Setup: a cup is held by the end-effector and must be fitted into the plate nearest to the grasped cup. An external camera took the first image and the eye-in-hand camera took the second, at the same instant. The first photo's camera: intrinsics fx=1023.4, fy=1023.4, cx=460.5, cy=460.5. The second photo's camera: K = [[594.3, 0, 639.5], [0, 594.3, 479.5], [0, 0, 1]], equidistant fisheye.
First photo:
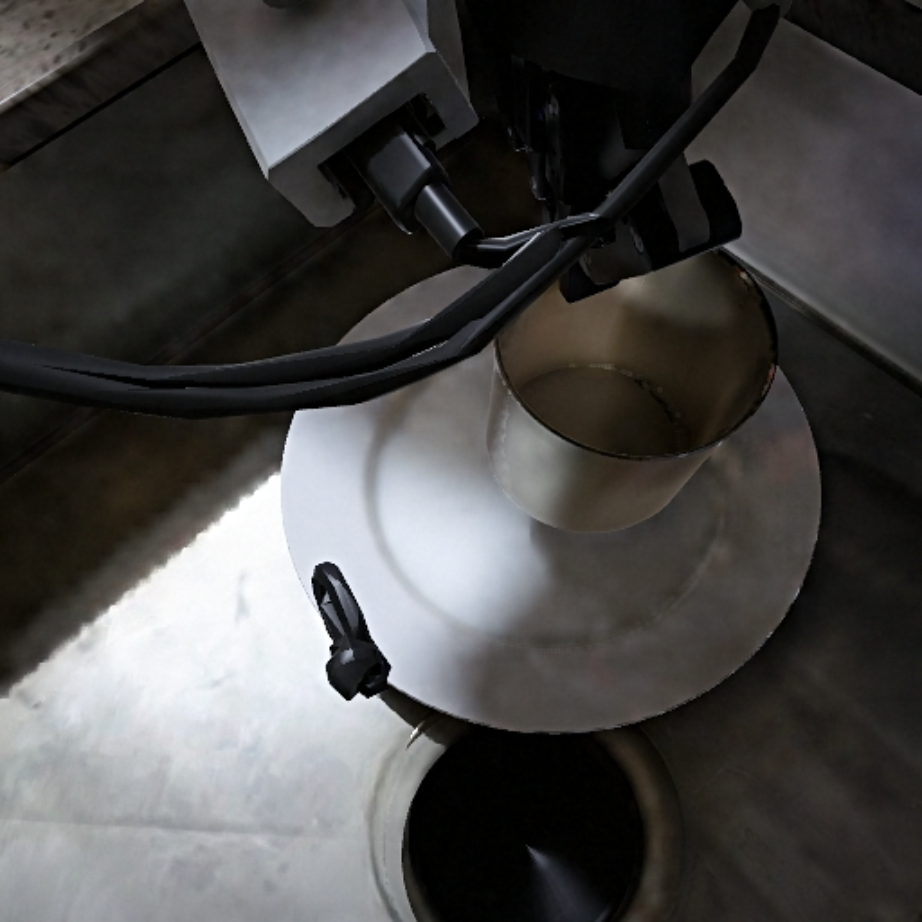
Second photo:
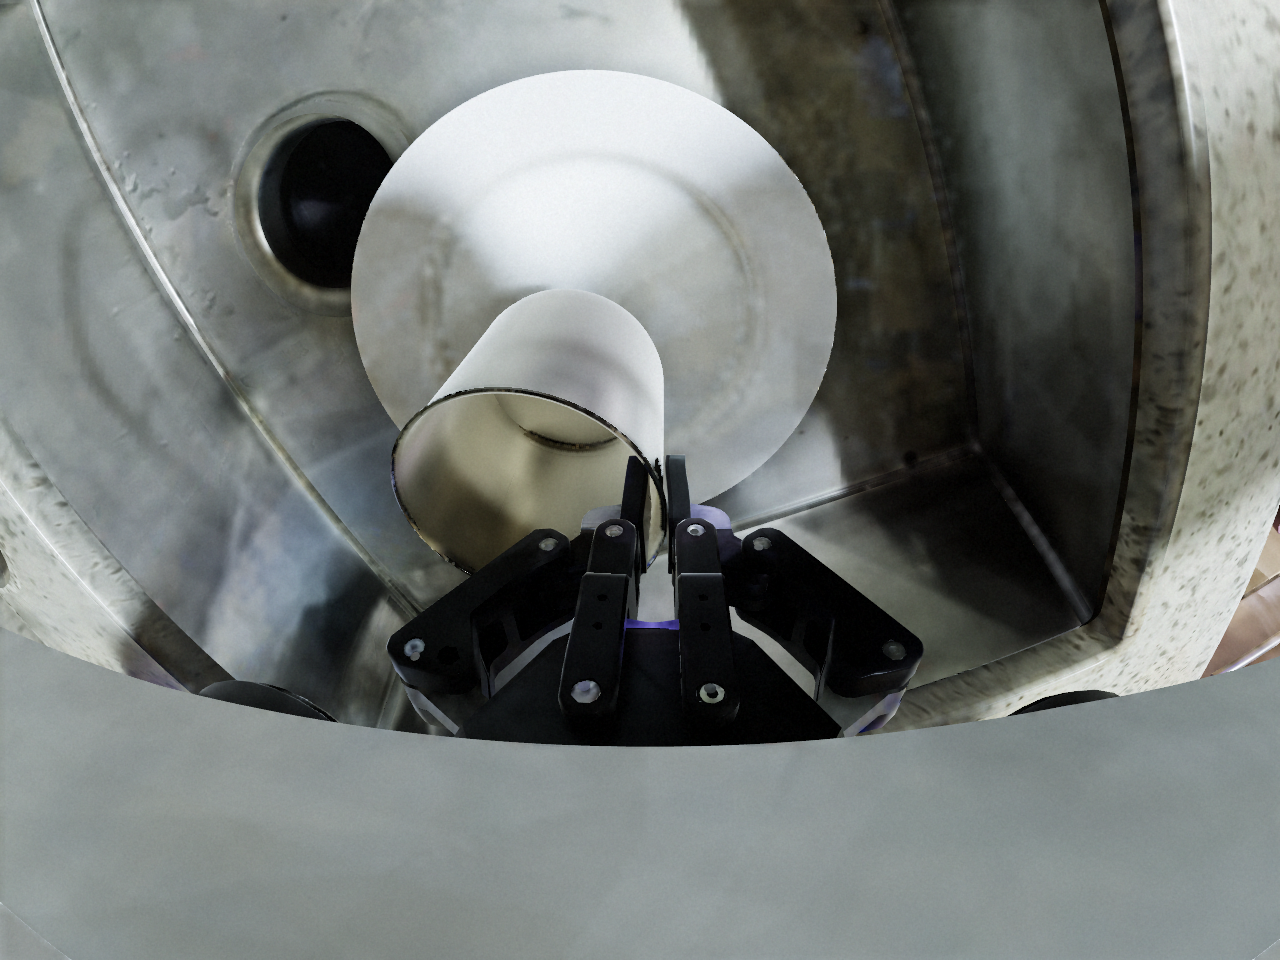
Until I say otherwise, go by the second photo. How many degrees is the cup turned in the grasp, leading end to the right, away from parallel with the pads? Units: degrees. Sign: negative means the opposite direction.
1
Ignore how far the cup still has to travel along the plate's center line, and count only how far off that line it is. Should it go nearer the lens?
Yes
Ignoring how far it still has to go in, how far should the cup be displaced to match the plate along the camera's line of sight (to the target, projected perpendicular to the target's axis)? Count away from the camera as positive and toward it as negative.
-13.5 mm
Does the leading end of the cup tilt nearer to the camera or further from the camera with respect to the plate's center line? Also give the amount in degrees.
Nearer, 7°
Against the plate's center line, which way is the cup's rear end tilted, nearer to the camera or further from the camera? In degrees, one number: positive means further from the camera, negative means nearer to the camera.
7
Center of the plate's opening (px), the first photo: (552, 465)
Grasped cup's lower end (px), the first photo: (586, 447)
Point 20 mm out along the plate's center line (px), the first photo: (553, 441)
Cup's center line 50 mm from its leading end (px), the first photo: (609, 378)
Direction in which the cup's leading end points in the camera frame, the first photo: [-0.06, 0.48, 0.87]
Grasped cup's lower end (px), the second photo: (572, 372)
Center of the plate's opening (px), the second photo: (581, 333)
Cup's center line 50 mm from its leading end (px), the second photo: (553, 446)
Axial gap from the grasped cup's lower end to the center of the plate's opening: 12.6 mm
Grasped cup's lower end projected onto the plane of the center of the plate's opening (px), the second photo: (575, 360)
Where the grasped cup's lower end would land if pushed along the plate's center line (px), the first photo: (584, 462)
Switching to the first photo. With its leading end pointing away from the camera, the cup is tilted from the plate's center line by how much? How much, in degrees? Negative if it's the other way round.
-1
